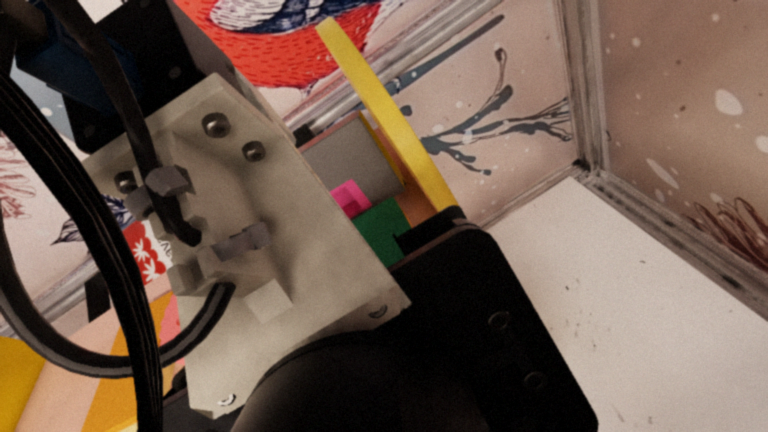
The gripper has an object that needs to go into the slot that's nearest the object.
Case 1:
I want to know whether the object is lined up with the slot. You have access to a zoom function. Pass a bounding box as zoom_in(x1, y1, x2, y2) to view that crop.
zoom_in(180, 70, 510, 400)
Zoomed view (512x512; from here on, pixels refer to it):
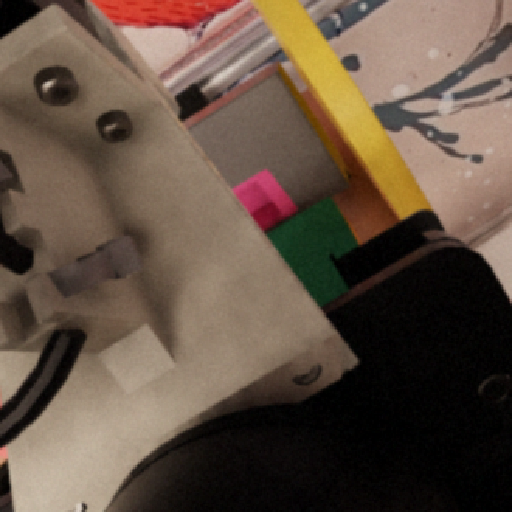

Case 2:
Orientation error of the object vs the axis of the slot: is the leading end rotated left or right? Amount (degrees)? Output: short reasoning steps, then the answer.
Leading end at (280, 249)
10 mm back along its center line: (281, 258)
If it were straight, that would be at (280, 259)
The difference has a component of 1.6 px right
At about 2.23 px/mm, that's 1.6 / 2.23 = 0.7 mm
Its back end leans asin(0.7 / 10) = 4° that way, so its leading end points left
=> 4 deg left

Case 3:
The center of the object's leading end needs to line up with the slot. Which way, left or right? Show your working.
Leading end at (280, 249), slot at (212, 231)
Gap along the axis ≈ 24.0 mm
Pushed straight in, it lands at (280, 227)
Its miss has a component of 66.4 px right
Scale that way ≈ 2.0 px/mm
Offset = 66.4 / 2.0 = 33.2 mm
=> Left

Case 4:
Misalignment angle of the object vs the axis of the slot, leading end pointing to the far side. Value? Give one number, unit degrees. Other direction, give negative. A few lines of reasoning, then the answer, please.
Leading end at (280, 249)
10 mm back along its center line: (281, 258)
If it were straight, that would be at (280, 259)
The difference has a component of 1.8 px to the near side
At about 1.97 px/mm, that's 1.8 / 1.97 = 0.9 mm
Its back end leans asin(0.9 / 10) = 5° that way, so its leading end points to the far side
=> 5

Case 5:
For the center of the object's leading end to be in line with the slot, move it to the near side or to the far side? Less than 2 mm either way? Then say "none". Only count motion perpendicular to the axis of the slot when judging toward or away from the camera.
Far side

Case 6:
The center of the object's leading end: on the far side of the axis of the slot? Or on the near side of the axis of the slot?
Near side

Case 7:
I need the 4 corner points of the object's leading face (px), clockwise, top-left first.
(205, 269), (330, 192), (353, 229), (231, 303)

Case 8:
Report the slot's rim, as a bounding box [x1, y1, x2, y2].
[143, 178, 282, 279]

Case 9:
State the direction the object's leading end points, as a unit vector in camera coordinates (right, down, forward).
[-0.14, -0.35, 0.92]

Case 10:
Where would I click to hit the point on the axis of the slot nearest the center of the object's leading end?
(206, 253)
